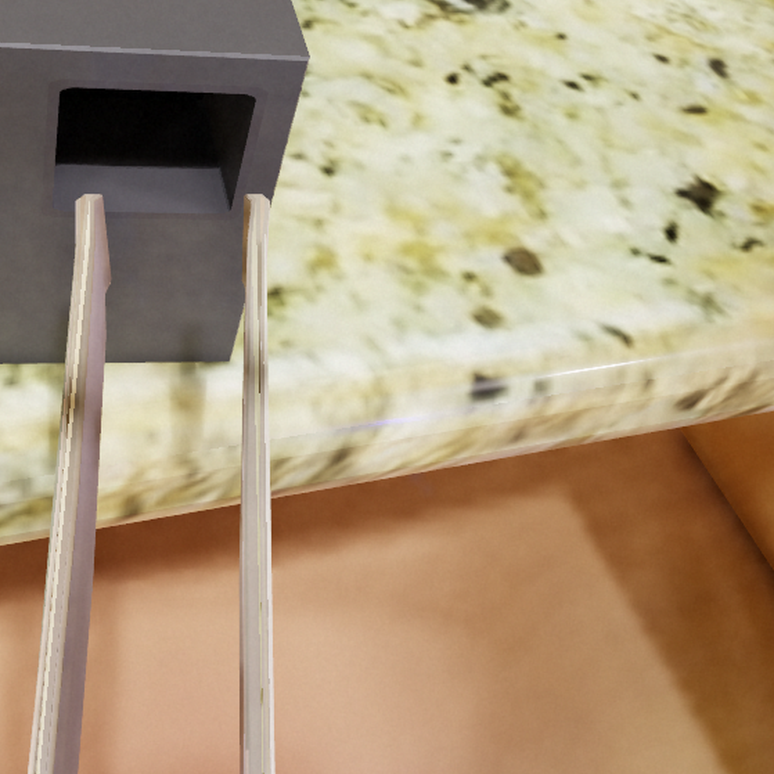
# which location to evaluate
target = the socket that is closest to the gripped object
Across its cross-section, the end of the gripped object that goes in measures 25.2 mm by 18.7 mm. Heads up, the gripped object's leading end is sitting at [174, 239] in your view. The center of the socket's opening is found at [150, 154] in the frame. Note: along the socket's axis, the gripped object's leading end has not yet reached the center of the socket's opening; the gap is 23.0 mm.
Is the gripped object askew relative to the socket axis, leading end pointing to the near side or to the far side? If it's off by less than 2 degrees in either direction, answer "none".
none
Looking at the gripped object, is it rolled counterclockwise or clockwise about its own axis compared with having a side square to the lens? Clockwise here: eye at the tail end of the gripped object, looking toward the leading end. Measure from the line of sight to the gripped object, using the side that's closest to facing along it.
Counterclockwise
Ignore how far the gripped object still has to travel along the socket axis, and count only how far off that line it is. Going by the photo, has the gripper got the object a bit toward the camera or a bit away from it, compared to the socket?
A bit toward the camera, 4.1 mm.
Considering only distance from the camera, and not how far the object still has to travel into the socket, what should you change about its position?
Move it farther from the camera
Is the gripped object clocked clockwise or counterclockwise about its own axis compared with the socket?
Counterclockwise
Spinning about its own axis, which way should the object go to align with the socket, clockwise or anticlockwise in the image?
It should go clockwise.
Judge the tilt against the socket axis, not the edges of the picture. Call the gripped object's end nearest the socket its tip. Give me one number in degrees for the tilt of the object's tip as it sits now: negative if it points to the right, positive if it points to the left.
-10°
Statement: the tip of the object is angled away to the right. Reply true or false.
true
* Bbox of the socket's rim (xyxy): [51, 87, 257, 213]
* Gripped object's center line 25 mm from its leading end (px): [169, 382]
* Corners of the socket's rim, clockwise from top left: [60, 87], [257, 94], [230, 213], [51, 210]
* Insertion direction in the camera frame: [-0.14, -0.83, 0.54]
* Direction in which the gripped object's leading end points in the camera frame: [0.02, -0.85, 0.52]
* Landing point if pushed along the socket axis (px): [153, 131]
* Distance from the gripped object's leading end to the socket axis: 4.2 mm
